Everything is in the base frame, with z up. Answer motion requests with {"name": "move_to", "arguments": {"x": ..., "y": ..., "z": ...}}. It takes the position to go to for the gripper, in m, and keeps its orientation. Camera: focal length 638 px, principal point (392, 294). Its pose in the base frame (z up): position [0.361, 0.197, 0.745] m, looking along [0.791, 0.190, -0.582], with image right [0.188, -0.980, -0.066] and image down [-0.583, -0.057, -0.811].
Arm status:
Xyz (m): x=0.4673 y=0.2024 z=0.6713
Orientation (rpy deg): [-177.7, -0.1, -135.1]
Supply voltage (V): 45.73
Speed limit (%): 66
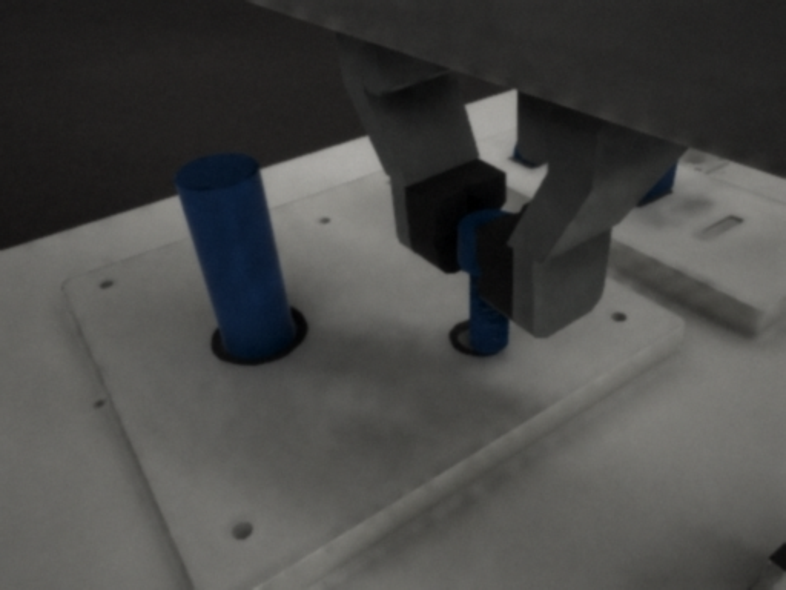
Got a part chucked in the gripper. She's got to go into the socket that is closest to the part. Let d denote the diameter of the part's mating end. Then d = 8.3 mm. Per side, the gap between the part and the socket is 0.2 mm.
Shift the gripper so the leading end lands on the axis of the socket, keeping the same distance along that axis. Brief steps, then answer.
Now at x=0.4673 y=0.2024 z=0.6713
Move by x=0.0025 y=0.0024 z=0.0000
x: 0.4673 + 0.0025 = 0.4698
y: 0.2024 + 0.0024 = 0.2048
z: 0.6713 + 0.0000 = 0.6713
=> {"name": "move_to", "arguments": {"x": 0.4698, "y": 0.2048, "z": 0.6713}}
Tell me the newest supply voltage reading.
45.73 V
